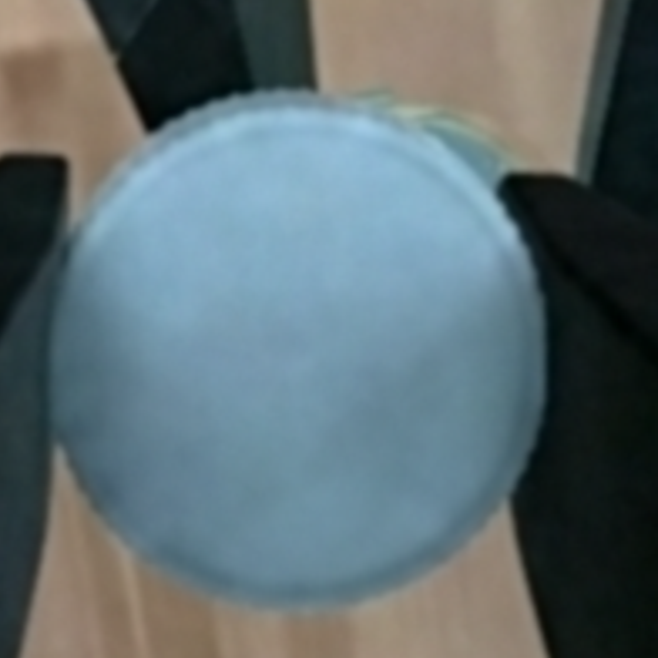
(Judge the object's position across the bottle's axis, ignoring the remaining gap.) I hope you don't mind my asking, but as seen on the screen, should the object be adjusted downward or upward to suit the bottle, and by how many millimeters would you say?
Upward, 1 mm

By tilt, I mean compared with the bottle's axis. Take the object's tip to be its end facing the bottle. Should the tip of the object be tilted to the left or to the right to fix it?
The tip should be tilted to the right.

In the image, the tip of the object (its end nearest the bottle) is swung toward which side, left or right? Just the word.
left

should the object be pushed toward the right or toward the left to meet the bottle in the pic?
toward the right

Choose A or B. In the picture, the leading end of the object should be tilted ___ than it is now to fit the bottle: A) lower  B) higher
A
